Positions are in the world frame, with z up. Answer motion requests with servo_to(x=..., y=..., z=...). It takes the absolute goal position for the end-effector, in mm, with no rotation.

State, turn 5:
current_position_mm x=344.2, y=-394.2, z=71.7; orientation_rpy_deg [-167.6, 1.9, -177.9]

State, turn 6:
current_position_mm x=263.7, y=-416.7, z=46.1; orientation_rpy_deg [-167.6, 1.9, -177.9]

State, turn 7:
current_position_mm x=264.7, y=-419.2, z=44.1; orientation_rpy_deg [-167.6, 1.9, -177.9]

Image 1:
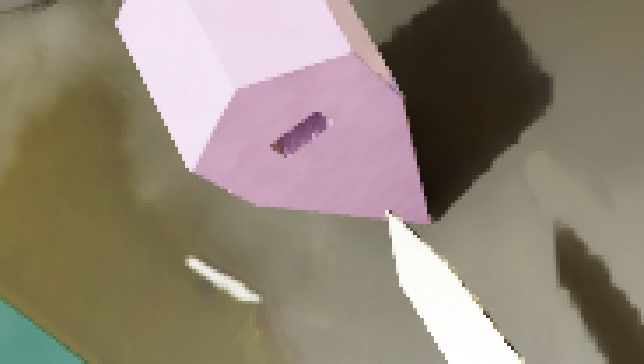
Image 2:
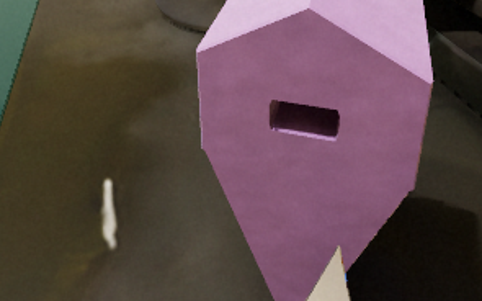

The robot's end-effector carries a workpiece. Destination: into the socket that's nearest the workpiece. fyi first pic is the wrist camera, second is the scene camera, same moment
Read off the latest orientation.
[-167.6, 1.9, -177.9]
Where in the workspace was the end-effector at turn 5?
x=344.2, y=-394.2, z=71.7
